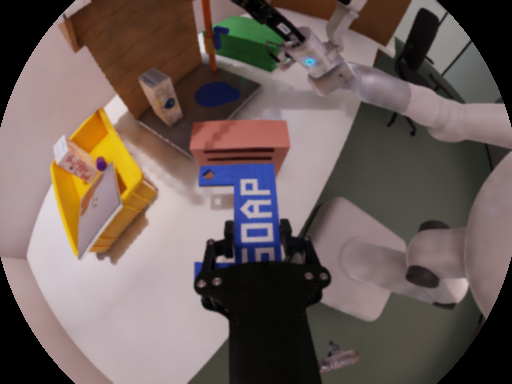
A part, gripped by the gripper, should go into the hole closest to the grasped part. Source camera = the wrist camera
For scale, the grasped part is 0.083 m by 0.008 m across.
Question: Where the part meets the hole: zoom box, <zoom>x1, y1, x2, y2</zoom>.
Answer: <zoom>160, 110, 340, 290</zoom>
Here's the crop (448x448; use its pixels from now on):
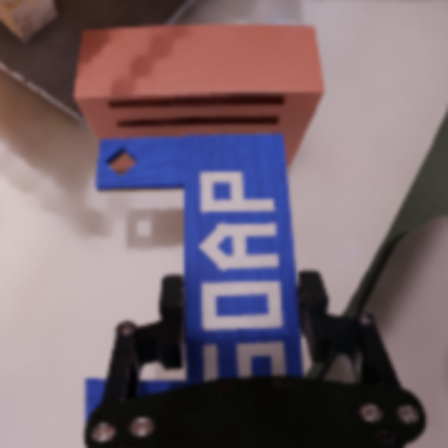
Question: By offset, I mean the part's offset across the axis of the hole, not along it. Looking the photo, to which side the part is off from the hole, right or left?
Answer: Left
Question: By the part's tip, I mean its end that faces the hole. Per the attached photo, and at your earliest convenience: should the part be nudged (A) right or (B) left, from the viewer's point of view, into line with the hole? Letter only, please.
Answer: A
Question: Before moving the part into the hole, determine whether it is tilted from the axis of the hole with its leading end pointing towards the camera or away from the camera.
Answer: Away
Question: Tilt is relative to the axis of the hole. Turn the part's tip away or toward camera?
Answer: toward
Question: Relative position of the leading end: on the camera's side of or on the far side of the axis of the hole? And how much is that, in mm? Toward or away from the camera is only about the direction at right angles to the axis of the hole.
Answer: Can't tell exactly from this view: somewhere between 5 mm to the camera's side and 5 mm to the far side. A closer look or another angle would help.
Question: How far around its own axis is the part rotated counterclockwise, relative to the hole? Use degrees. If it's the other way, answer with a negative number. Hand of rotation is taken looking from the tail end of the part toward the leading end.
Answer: +0.7
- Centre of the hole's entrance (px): [196, 101]
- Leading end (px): [191, 139]
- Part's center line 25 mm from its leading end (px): [190, 189]
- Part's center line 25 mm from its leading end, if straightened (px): [191, 192]
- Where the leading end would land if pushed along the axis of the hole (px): [190, 100]
